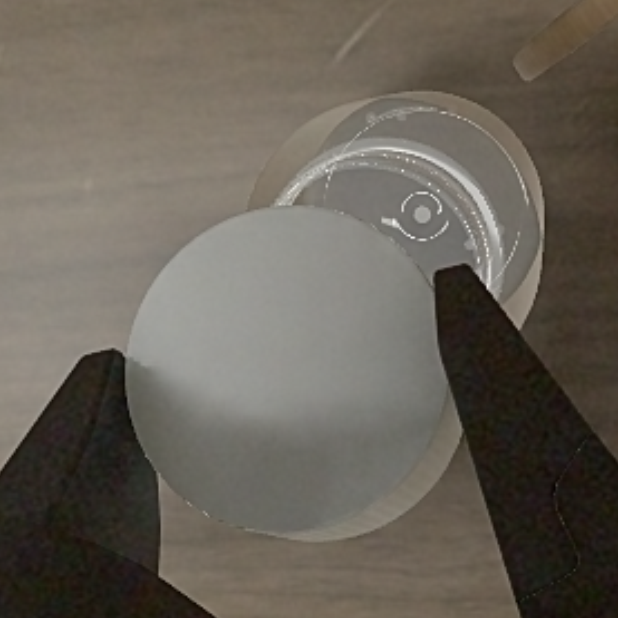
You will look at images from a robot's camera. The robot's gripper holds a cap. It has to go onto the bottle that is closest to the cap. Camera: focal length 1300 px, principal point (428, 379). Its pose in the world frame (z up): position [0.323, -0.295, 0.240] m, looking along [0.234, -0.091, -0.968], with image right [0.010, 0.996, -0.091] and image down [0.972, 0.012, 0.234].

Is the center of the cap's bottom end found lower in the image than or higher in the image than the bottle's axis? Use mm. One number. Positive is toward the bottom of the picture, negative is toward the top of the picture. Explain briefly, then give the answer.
Leading end at (319, 389), bottle at (367, 279)
Gap along the axis ≈ 13.3 mm
Pushed straight on, it lands at (336, 365)
Its miss has a component of 86.8 px toward the bottom of the picture
Scale that way ≈ 7.54 px/mm
Offset = 86.8 / 7.54 = 11.5 mm
Answer: 11.5
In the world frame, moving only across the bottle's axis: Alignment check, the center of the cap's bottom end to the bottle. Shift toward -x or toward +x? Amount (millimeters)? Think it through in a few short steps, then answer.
Move to the right ≈ 4.1 mm, along [0.01, 1.00, 0.00]
Move toward the bottom of the picture ≈ -11.5 mm, along [1.00, -0.01, 0.00]
x: 4.1 × 0.01 + -11.5 × 1.0 = -11.5 mm
Answer: -x, 11.5 mm
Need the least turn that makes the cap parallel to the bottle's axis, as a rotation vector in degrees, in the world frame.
[-3, 23, 0]
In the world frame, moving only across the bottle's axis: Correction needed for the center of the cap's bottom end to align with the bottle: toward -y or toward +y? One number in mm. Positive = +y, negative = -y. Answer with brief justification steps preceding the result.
Move to the right ≈ 4.1 mm, along [0.01, 1.00, 0.00]
Move toward the bottom of the picture ≈ -11.5 mm, along [1.00, -0.01, 0.00]
y: 4.1 × 1.0 + -11.5 × -0.01 = 4.2 mm
Answer: 4.2
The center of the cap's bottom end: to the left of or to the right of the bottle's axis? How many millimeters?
left, 4.1 mm
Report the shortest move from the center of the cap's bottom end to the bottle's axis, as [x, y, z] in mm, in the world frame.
[-11.5, 4.2, 0.0]
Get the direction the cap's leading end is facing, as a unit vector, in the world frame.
[0.38, 0.05, -0.92]
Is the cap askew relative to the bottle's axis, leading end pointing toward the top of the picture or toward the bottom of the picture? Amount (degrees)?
down, 23°
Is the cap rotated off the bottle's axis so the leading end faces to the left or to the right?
right
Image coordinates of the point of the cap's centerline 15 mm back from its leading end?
(290, 369)
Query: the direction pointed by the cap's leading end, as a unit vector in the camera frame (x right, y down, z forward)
[0.13, 0.16, 0.98]
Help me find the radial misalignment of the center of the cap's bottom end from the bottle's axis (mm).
12.2 mm
